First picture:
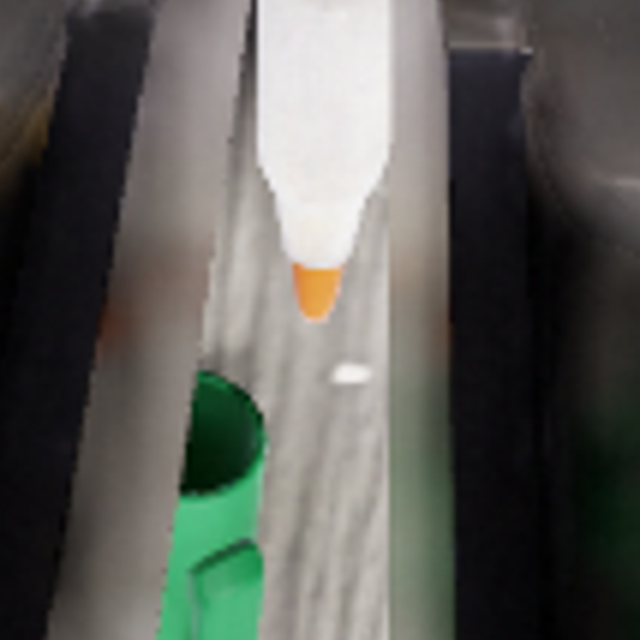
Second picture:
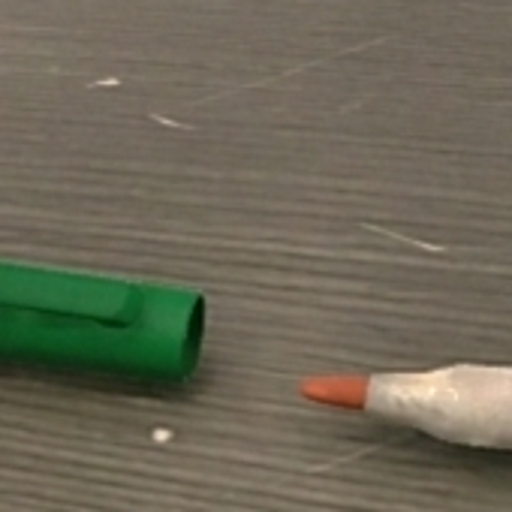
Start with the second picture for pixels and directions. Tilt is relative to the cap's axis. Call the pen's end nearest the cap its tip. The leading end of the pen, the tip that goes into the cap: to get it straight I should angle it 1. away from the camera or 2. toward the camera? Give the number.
1
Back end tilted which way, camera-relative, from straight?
Away from the camera.
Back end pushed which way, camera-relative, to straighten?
Toward the camera.
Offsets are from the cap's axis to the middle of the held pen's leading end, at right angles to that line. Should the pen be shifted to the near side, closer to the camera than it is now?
No
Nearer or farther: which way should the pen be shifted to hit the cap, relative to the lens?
Farther
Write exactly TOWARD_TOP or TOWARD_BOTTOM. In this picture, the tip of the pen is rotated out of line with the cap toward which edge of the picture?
TOWARD_BOTTOM
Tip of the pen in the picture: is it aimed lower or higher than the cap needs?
lower
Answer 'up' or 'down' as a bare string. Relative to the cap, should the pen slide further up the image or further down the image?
up
